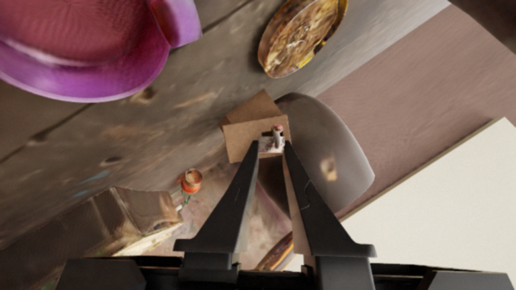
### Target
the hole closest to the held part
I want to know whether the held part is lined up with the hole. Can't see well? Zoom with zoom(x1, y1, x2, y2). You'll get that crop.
zoom(220, 110, 320, 210)
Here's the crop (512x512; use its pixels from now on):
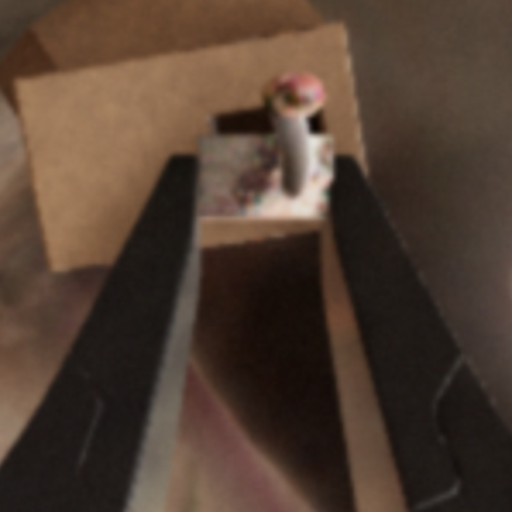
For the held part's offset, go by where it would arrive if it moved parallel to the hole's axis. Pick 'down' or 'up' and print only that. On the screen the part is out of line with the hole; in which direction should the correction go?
up
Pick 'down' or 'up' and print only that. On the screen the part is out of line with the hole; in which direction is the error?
down
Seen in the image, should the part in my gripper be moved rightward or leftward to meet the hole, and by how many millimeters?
Rightward, 1.4 mm
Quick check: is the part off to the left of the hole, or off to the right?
It's off to the left.
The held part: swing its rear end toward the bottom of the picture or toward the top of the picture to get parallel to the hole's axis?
down
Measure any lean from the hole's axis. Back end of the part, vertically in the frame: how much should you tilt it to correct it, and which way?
13°, down
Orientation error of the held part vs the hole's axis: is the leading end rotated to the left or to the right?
left
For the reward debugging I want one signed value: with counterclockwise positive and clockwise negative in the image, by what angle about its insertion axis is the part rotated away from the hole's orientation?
-10°
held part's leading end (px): (261, 181)
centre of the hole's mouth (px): (269, 142)
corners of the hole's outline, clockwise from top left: (207, 116), (321, 96), (332, 168), (219, 186)
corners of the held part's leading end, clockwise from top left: (198, 142), (324, 143), (324, 220), (198, 219)
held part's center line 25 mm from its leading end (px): (273, 165)
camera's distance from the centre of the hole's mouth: 16.6 cm
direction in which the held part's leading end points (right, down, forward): [0.01, 0.08, 1.00]
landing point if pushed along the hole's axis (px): (261, 159)
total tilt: 13 degrees
